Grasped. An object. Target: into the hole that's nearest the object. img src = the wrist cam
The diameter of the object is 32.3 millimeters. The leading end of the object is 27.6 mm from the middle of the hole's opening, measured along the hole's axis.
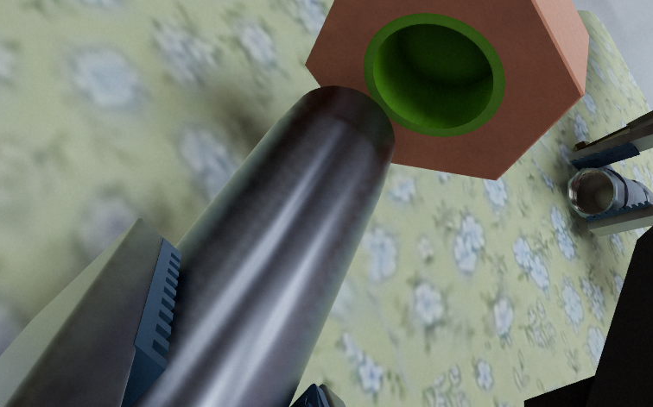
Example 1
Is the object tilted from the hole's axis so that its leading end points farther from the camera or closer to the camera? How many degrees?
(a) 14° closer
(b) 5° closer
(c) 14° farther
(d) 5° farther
d
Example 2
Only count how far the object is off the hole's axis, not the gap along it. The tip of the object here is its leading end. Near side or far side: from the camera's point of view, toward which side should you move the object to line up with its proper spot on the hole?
Near side
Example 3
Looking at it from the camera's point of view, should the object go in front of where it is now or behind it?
front
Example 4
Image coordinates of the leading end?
[344, 130]
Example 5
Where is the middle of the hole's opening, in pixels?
[430, 79]
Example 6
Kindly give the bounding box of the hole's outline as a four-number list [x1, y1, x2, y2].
[373, 23, 493, 128]
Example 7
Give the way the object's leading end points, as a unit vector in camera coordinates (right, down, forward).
[0.34, -0.54, 0.77]
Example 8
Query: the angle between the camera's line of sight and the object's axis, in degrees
39
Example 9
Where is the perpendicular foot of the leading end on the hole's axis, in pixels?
[404, 134]
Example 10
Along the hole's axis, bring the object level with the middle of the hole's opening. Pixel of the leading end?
[376, 78]
